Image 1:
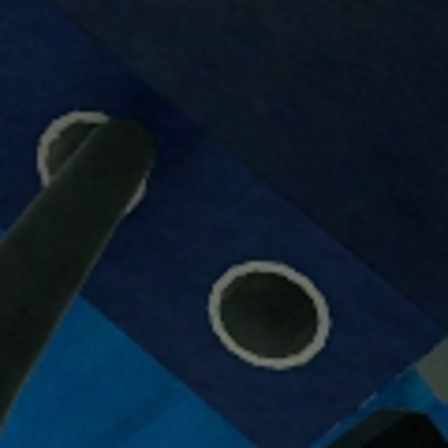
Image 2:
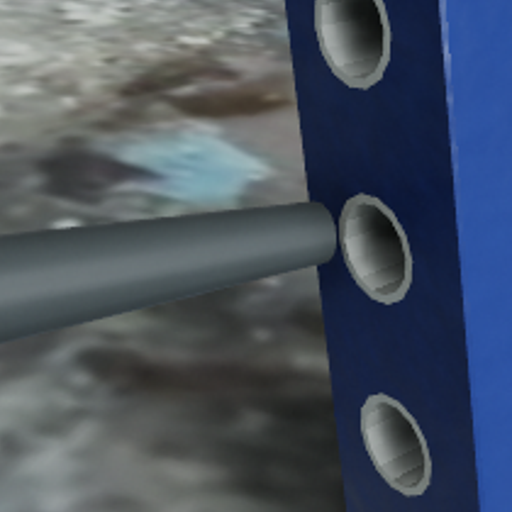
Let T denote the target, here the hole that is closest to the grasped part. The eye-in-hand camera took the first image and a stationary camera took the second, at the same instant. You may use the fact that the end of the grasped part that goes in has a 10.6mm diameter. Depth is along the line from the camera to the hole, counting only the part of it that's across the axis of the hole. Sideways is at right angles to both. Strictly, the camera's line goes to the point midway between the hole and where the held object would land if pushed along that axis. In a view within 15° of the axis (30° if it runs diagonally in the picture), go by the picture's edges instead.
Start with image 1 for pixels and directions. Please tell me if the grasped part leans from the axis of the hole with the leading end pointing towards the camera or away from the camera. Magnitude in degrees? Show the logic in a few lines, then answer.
If it were straight, the grasped part would be seen about 36° from end-on
It's seen about 34° from end-on
Its tail end leans 36 - 34 = 2° towards the camera, so its leading end points away from the camera
=> 2 degrees away
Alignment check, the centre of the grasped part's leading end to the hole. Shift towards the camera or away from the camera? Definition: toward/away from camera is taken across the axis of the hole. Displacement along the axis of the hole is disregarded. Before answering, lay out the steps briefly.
Image 1: leading end at [121, 149], hole at [90, 167]
Image 2: leading end at [318, 232], hole at [374, 249]
Let g be the gap along the axis, d the offset away from image 1's camera, and s the offset downward in image 1
s ≈ 0.9 mm
In image 1 it looks -3.5 mm out along the axis: 0.6 g + 0.8 d = -3.5
In image 2 it looks 5.6 mm out along the axis: 0.82 g - 0.49 d - 0.3 s = 5.6
Solving: g = 3.1 mm, d = -6.7 mm
=> away
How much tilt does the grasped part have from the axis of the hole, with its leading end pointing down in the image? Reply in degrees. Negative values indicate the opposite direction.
-7
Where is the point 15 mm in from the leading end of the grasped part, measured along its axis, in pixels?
[71, 219]
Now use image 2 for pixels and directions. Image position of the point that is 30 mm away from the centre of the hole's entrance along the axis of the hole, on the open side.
[144, 334]
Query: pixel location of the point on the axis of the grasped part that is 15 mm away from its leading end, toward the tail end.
[206, 252]
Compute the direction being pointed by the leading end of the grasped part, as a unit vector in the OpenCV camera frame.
[0.77, -0.13, 0.62]
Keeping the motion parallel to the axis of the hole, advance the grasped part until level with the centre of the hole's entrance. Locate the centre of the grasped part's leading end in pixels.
[339, 225]
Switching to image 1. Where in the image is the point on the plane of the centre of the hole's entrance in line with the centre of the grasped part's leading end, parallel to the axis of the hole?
[134, 137]
